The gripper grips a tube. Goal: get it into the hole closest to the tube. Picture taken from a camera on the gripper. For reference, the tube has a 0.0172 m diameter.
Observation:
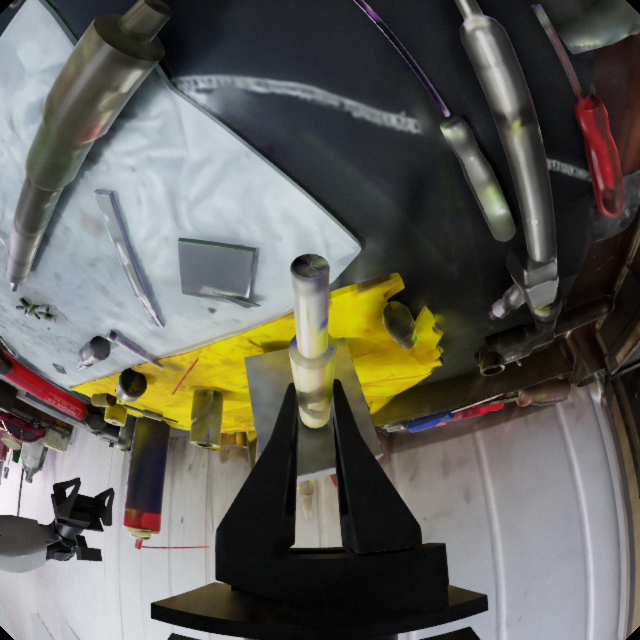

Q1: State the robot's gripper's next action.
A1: It's lined up and straight, so push it straight in.

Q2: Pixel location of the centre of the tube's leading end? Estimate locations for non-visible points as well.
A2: (315, 414)

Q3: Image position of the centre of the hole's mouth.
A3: (315, 416)

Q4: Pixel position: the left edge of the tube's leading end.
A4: (300, 414)

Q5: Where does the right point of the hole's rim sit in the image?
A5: (331, 417)

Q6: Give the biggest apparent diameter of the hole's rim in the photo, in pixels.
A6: 32

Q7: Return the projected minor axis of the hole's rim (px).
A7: 30

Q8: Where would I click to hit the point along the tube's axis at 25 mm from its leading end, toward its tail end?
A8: (314, 399)

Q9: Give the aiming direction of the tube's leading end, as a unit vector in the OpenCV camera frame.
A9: [0.00, 0.58, 0.81]

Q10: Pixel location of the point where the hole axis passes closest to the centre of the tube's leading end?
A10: (315, 413)

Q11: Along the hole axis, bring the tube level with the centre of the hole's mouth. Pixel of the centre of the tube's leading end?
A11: (315, 417)
